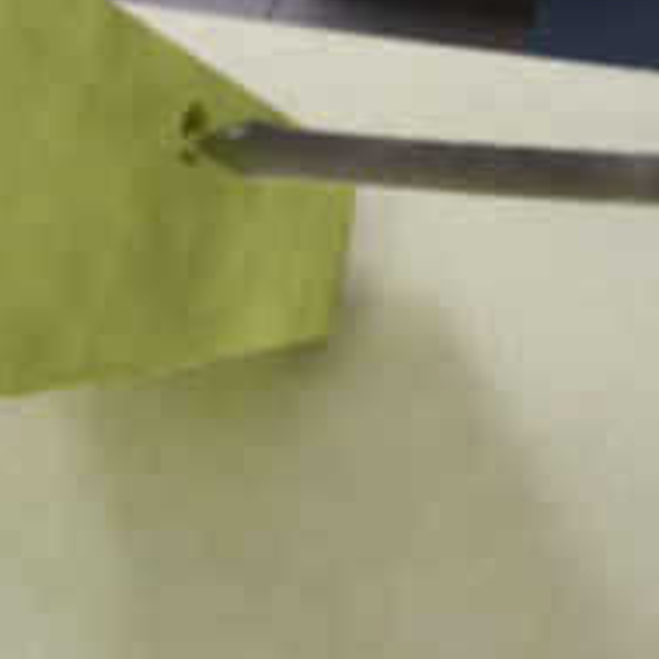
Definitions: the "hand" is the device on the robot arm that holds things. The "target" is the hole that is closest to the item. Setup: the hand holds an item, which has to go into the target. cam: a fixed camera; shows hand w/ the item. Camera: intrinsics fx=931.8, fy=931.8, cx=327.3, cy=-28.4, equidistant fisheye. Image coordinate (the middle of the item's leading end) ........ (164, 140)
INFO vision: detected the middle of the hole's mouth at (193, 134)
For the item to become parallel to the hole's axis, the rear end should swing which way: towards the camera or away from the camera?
Towards
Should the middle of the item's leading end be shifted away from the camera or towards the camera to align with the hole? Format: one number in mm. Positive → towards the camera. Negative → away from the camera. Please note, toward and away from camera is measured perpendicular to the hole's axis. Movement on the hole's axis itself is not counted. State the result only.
-10.2
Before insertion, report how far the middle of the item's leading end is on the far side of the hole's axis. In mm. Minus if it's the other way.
-10.2
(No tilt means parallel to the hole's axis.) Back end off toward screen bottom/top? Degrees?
Toward screen top, 2.5°
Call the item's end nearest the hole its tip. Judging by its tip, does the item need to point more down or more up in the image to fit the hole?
up
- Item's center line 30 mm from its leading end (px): (567, 174)
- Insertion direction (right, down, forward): [-0.96, -0.08, 0.27]
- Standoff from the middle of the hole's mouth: 1.9 mm
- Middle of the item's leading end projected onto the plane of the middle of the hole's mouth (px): (142, 136)
